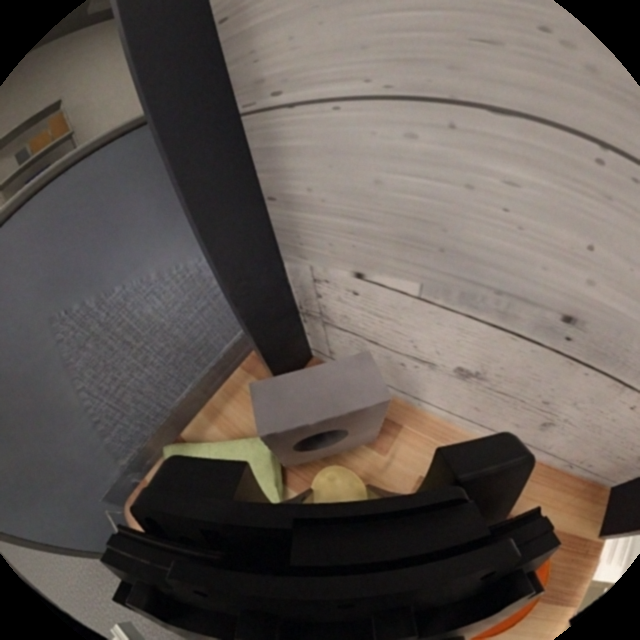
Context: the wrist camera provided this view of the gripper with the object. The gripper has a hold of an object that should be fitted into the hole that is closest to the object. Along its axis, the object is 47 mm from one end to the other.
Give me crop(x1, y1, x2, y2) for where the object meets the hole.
crop(260, 390, 400, 530)
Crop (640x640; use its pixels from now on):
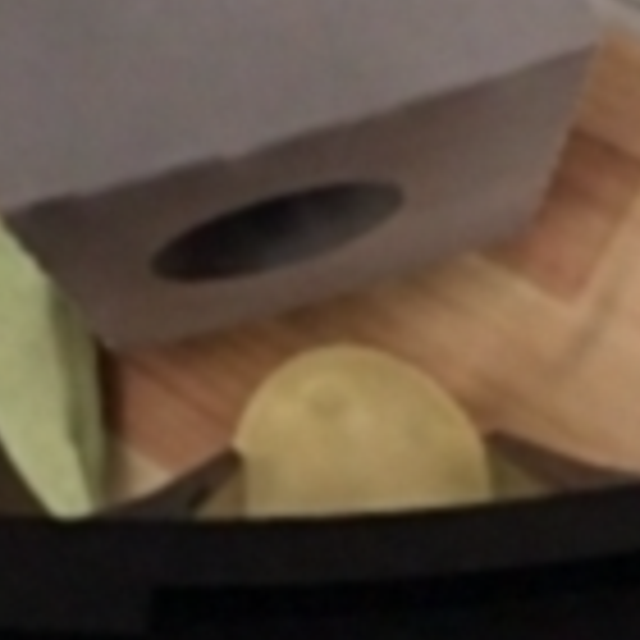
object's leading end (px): (313, 350)
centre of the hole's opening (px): (278, 235)
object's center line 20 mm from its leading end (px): (361, 492)
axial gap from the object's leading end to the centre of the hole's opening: 18 mm
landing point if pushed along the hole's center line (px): (274, 230)
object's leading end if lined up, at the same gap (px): (316, 353)
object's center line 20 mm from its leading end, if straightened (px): (360, 492)

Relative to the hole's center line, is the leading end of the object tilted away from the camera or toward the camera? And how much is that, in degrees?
toward, 6°

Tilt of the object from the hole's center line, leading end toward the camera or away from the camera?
toward

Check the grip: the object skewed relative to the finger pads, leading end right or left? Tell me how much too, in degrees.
left, 14°

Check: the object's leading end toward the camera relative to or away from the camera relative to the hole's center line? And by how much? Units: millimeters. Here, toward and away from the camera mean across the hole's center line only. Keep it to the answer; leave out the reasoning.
toward, 3 mm
